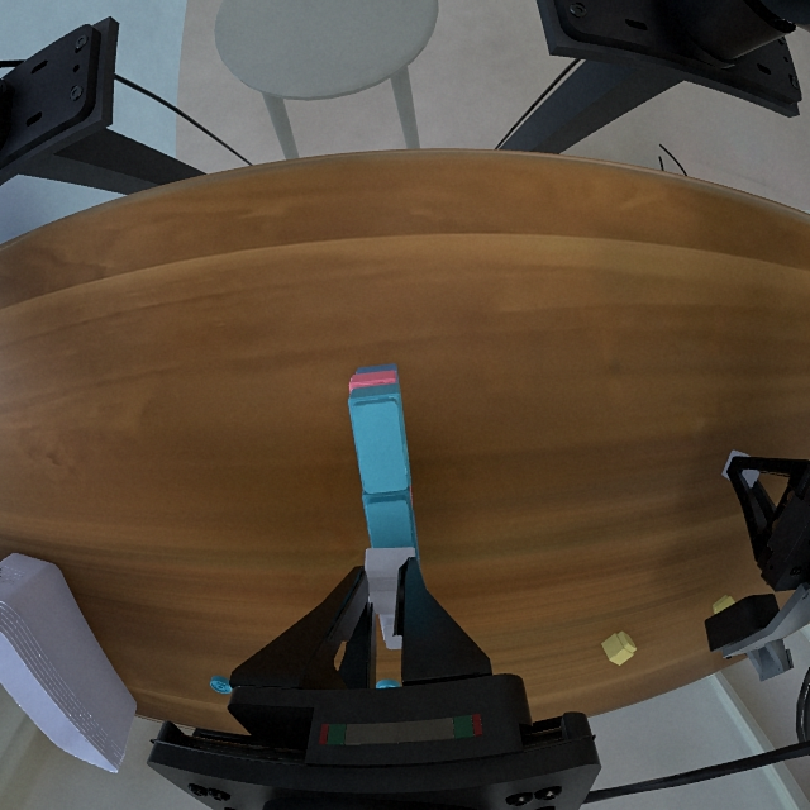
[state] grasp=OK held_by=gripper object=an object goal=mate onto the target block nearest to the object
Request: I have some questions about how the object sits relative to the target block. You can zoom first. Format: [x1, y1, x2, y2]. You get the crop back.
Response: [300, 440, 490, 630]
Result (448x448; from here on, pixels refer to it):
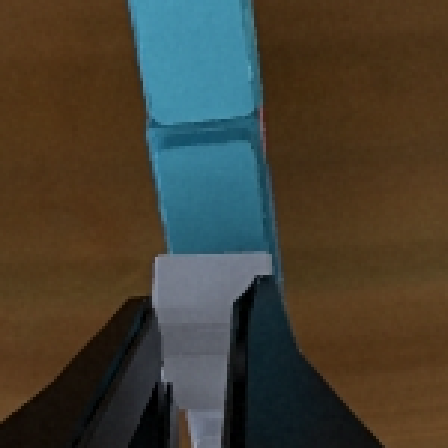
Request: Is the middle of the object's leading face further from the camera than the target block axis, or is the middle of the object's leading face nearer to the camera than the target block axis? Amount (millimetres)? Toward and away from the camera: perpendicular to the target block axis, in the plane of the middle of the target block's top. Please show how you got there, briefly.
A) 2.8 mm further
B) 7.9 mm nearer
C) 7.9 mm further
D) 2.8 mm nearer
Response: Leading end at [216, 288], target block at [216, 232]
Gap along the axis ≈ 6.3 mm
Pushed straight on, it lands at [215, 266]
Its miss has a component of 33.9 px further from the camera
Scale that way ≈ 4.31 px/mm
Offset = 33.9 / 4.31 = 7.9 mm
Answer: C
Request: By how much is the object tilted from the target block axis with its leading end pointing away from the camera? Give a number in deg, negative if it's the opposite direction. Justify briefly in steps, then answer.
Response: If it were straight, the object would be seen about 39° from end-on
It's seen about 52° from end-on
Its back end leans 52 - 39 = 13° further from the camera, so its leading end points nearer to the camera
Answer: -13
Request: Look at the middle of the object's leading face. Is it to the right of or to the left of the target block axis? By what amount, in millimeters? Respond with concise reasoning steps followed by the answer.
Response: Leading end at [216, 288], target block at [216, 232]
Gap along the axis ≈ 6.3 mm
Pushed straight on, it lands at [215, 266]
Its miss has a component of 1.1 px to the left
Scale that way ≈ 5.51 px/mm
Offset = 1.1 / 5.51 = 0.2 mm
Answer: left, 0.2 mm
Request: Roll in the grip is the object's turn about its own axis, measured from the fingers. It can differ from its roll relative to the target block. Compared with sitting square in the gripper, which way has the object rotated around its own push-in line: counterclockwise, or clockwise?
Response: It has rotated clockwise, by 9 degrees.
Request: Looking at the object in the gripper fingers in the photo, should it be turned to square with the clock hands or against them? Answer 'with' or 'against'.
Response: against
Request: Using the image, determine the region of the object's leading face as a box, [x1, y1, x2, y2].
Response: [154, 250, 273, 321]
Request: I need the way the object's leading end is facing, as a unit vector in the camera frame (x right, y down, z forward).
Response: [-0.02, -0.50, 0.86]
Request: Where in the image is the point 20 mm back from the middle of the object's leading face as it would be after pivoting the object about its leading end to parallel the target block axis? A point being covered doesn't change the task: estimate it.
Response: [217, 364]
